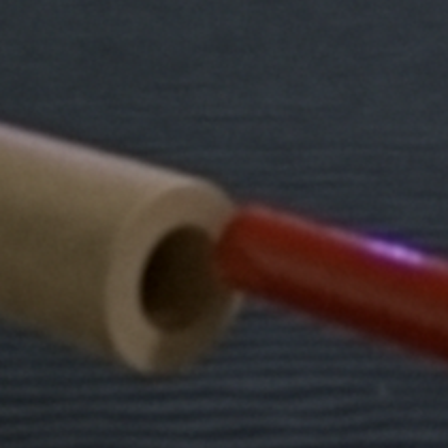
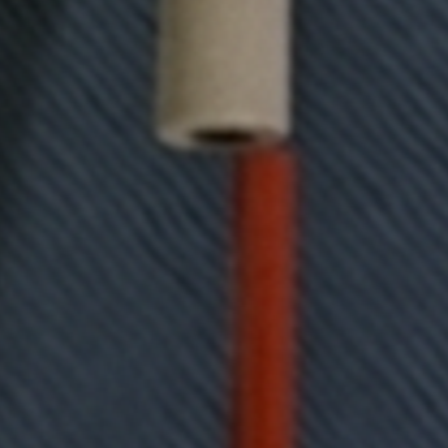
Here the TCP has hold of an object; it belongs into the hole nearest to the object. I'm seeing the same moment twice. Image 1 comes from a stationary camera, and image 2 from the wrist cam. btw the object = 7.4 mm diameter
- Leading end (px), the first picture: (244, 249)
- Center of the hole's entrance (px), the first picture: (180, 278)
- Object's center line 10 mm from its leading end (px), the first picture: (332, 277)
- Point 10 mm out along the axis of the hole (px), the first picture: (266, 307)
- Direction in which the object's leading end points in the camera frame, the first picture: [-0.77, -0.16, 0.62]
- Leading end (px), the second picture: (263, 155)
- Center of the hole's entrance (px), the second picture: (221, 136)
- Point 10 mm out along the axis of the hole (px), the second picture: (220, 215)
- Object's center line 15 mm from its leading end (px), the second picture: (262, 277)
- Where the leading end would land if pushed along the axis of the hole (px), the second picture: (263, 135)
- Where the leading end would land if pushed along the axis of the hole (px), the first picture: (222, 242)

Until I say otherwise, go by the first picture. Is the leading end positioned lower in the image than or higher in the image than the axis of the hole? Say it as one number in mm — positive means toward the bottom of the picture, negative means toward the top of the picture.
-3.9

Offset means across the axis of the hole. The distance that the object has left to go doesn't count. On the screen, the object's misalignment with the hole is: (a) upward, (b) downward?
(a) upward

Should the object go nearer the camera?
Yes

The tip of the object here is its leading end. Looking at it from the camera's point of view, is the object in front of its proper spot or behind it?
behind

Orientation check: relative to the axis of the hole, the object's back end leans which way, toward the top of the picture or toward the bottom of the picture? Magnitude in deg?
0°

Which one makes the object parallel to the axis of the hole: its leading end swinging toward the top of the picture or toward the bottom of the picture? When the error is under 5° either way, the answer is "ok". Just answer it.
ok

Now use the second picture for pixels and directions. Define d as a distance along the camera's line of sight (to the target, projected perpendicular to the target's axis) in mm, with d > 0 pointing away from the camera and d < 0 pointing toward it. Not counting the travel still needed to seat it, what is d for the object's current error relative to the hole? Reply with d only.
-0.8
